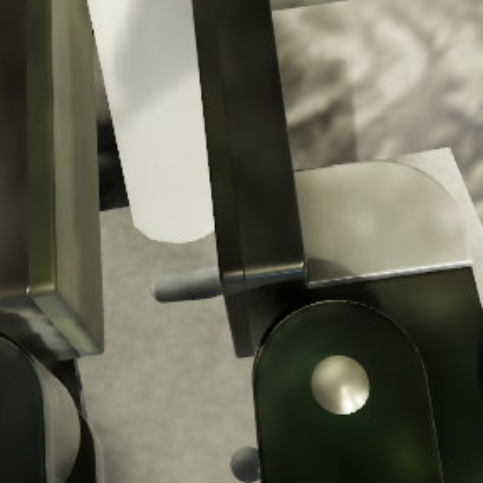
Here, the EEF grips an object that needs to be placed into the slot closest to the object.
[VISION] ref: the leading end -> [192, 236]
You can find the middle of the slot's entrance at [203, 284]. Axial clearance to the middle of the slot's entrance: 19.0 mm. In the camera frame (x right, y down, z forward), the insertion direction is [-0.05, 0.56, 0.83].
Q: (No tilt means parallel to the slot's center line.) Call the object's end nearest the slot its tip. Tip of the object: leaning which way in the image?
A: Right
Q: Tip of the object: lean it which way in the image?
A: Left
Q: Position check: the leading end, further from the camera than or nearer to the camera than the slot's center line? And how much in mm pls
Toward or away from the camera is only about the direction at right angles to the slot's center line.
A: 2.8 mm nearer
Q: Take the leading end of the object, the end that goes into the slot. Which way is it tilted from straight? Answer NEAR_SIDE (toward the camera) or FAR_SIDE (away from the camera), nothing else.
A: NEAR_SIDE
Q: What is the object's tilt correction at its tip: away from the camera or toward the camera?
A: The tip needs 4° away from the camera.
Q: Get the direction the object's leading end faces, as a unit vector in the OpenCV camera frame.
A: [0.10, 0.62, 0.78]
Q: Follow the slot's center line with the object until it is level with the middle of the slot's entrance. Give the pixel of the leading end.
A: [190, 301]
